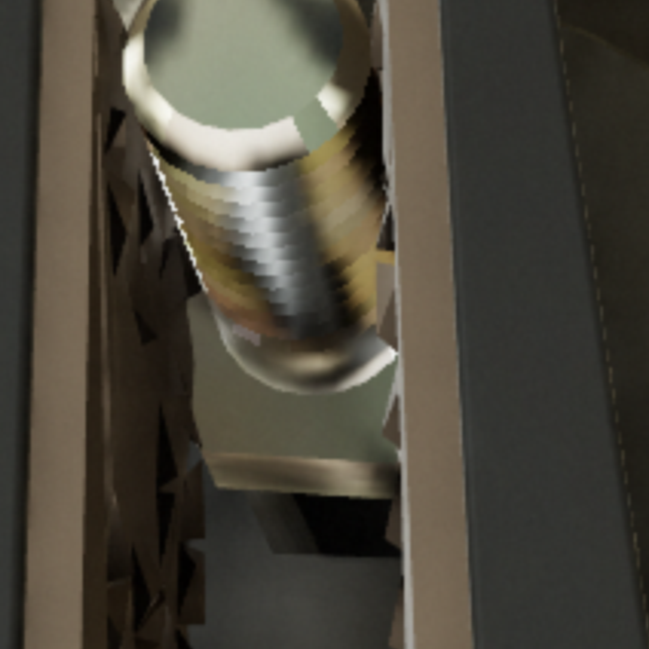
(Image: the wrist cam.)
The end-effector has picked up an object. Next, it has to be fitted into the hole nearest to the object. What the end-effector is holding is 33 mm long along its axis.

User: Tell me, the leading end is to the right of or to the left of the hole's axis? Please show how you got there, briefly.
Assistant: Leading end at (329, 346), hole at (381, 392)
Gap along the axis ≈ 8.1 mm
Pushed straight in, it lands at (363, 388)
Its miss has a component of 18.3 px left
Scale that way ≈ 18.42 px/mm
Offset = 18.3 / 18.42 = 1.0 mm
Answer: Left
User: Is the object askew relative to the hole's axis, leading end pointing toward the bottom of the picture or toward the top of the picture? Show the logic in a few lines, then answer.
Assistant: Leading end at (329, 346)
30 mm back along its center line: (253, 79)
If it were straight, that would be at (162, 136)
The difference has a component of 54.6 px toward the top of the picture
At about 23.5 px/mm, that's 54.6 / 23.5 = 2.3 mm
Its tail end leans asin(2.3 / 30) = 4° that way, so its leading end points toward the bottom of the picture
Answer: Down
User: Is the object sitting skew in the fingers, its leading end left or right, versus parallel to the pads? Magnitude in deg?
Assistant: 0°
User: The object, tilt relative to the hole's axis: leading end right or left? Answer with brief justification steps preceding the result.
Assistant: Leading end at (329, 346)
30 mm back along its center line: (253, 79)
If it were straight, that would be at (162, 136)
The difference has a component of 86.9 px right
At about 24.5 px/mm, that's 86.9 / 24.5 = 3.5 mm
Its tail end leans asin(3.5 / 30) = 7° that way, so its leading end points left
Answer: Left
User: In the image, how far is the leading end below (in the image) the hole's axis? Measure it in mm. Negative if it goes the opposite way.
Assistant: -0.2
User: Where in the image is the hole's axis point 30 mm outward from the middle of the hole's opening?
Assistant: (238, 208)
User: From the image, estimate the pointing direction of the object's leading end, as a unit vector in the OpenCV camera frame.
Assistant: [0.06, 0.40, 0.92]
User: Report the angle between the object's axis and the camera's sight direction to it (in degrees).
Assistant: 22°
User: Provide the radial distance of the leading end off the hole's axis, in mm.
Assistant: 1.0 mm
